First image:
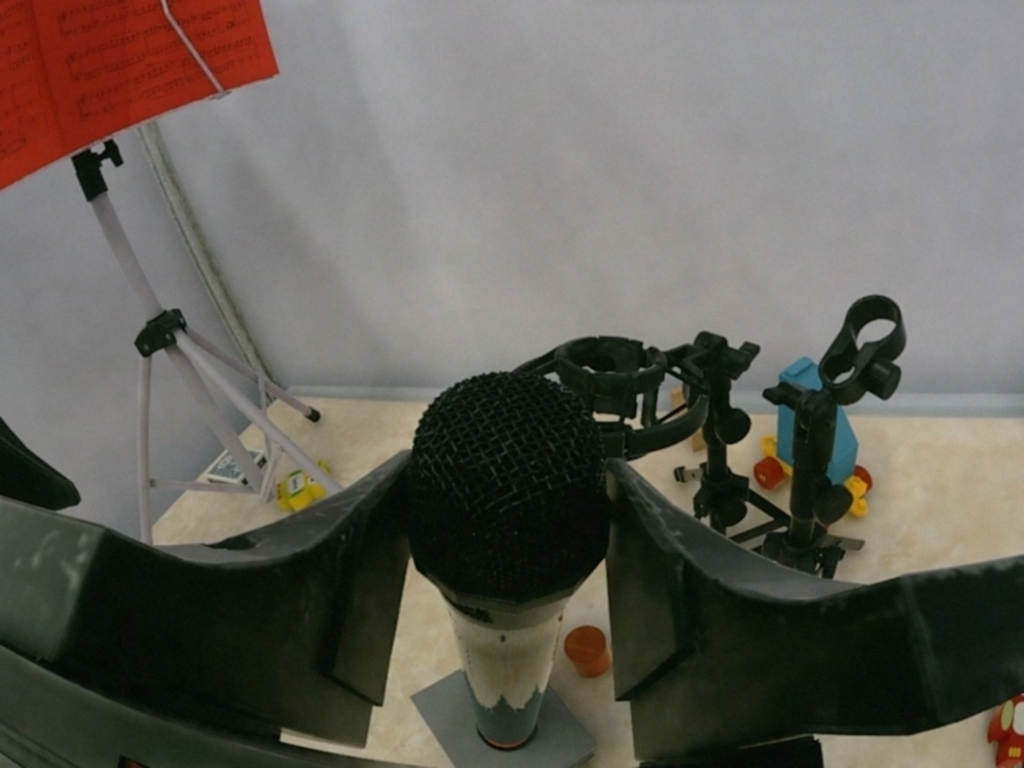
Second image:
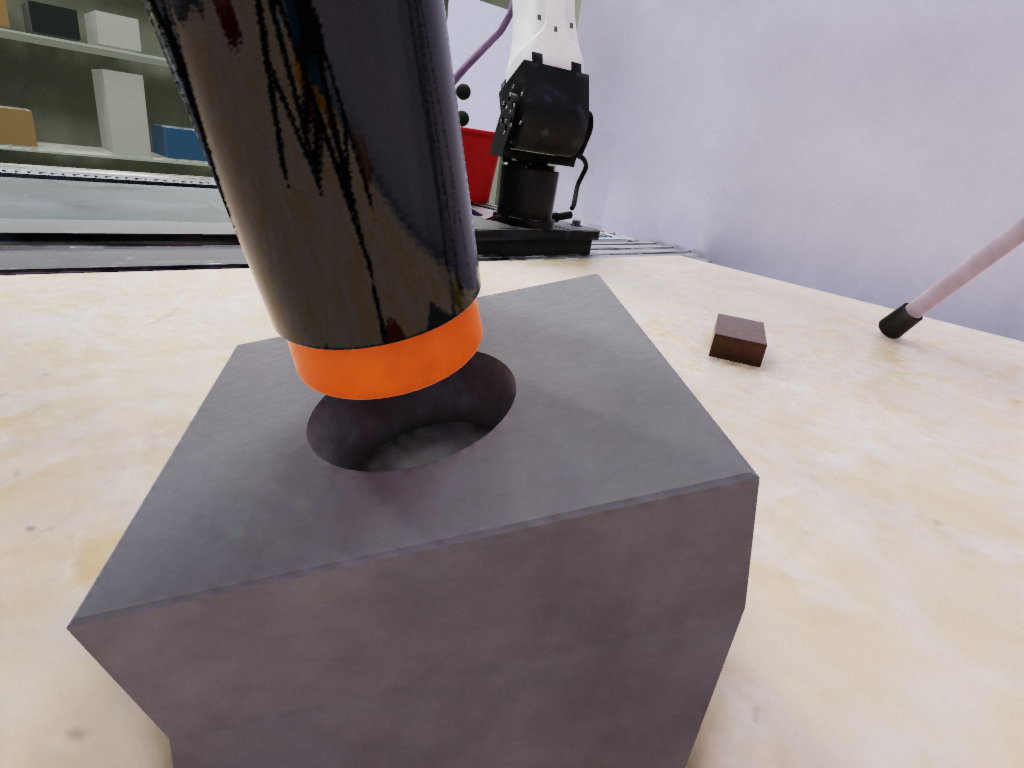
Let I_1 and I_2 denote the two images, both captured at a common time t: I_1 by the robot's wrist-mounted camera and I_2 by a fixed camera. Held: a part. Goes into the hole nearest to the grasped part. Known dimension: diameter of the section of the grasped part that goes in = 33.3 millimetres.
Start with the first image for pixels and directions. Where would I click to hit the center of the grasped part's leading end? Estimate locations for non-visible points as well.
(506, 722)

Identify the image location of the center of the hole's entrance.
(507, 722)

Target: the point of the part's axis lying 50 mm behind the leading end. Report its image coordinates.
(506, 699)

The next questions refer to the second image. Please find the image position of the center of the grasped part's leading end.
(392, 348)

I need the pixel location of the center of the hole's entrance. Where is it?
(412, 400)

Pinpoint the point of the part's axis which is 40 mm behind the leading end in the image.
(325, 85)

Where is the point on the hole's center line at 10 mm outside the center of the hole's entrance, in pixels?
(397, 351)

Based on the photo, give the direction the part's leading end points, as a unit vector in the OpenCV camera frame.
[0.10, 0.82, 0.56]

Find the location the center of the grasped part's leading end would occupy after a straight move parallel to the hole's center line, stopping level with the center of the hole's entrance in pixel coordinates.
(407, 397)

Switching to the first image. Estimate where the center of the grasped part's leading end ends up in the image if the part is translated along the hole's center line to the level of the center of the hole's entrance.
(506, 725)

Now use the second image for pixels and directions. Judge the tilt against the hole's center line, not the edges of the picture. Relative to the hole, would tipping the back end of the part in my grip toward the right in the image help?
No

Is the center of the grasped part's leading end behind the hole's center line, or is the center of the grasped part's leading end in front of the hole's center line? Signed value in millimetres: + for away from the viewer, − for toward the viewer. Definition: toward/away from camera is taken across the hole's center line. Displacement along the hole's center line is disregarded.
2

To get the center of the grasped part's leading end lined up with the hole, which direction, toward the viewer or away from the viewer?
toward

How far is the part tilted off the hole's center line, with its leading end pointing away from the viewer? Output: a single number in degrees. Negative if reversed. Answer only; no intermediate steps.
3

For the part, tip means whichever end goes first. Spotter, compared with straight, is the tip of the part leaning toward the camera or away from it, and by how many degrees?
Away from the camera, 3°

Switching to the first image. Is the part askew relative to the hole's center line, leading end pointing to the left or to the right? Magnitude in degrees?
left, 1°
